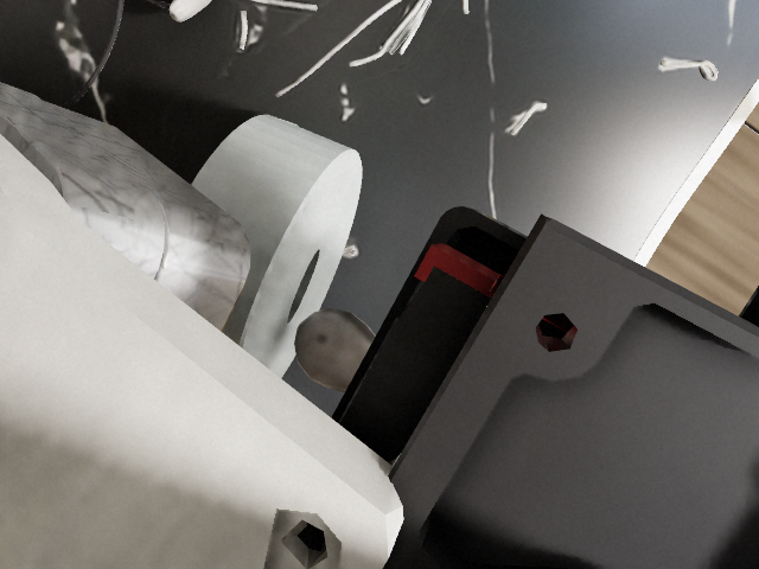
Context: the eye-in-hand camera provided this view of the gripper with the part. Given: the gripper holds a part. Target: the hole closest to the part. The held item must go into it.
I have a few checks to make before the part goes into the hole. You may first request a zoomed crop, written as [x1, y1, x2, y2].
[210, 180, 450, 420]
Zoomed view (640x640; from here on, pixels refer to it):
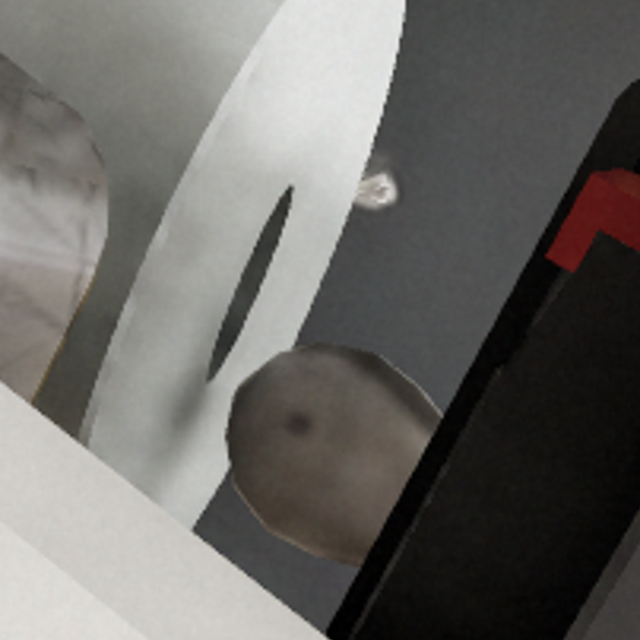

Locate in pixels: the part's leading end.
[242, 390]

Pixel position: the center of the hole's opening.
[250, 283]

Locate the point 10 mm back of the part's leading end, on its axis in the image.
[333, 452]

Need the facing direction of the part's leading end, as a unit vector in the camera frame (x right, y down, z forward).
[-0.80, -0.50, 0.32]

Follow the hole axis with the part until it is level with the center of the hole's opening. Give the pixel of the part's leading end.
[207, 374]

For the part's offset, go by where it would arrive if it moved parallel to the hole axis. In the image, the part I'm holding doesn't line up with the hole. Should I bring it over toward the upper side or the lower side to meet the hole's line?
upper

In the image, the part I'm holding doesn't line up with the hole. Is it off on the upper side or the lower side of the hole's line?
lower

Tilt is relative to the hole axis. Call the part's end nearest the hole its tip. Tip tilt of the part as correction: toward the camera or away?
As correction, the tip should be tilted 12° toward the camera.

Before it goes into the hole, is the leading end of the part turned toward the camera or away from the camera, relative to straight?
away

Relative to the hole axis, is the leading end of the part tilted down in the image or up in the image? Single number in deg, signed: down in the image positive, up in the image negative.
-9

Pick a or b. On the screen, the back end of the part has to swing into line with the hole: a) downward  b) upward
b
